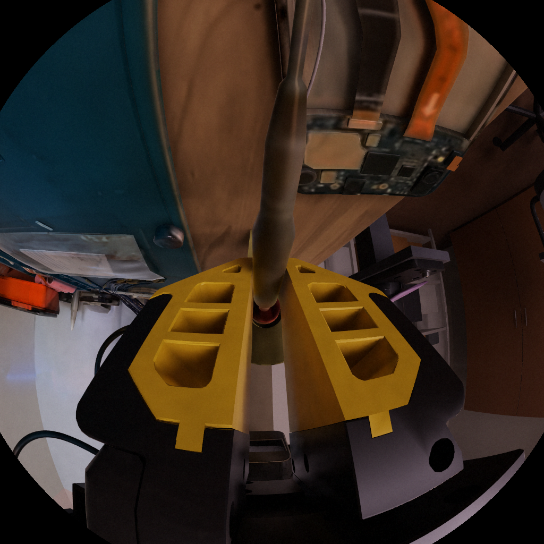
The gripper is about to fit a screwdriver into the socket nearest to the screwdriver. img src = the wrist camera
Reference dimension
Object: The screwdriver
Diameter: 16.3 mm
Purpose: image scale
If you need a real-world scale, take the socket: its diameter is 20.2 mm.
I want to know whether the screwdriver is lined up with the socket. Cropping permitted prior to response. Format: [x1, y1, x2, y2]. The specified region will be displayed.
[220, 240, 320, 340]
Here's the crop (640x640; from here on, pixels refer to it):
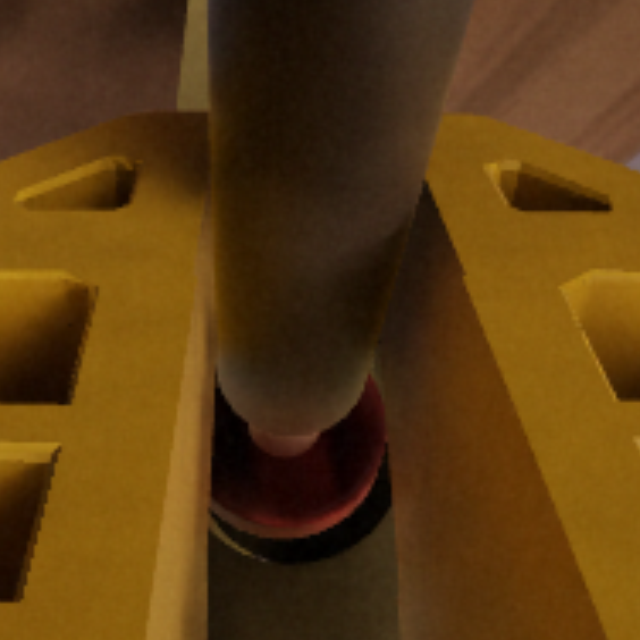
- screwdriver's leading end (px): (281, 444)
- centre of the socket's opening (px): (291, 450)
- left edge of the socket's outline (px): (177, 449)
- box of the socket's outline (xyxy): [178, 338, 406, 564]
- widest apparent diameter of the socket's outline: 229 px
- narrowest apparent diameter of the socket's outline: 224 px
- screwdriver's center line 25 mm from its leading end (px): (294, 344)
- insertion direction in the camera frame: [0.03, 0.26, 0.96]
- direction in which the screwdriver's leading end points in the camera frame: [-0.07, 0.43, 0.90]

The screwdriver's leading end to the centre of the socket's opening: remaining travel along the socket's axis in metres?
Unclear when looking along the axis: probably 0.0030 to 0.0160 m. A look from the side would settle it.
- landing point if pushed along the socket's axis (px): (287, 453)
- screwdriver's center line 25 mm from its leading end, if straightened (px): (257, 408)
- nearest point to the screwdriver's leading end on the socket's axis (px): (286, 441)

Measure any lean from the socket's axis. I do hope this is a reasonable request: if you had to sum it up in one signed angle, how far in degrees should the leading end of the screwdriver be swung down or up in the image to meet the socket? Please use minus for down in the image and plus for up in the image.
+9.8°

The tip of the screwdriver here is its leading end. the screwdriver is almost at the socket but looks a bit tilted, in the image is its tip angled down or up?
its tip is angled down.

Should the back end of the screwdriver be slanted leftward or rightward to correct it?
It should be slanted leftward.

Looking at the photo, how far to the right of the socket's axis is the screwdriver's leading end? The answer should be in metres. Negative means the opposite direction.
-0.0004
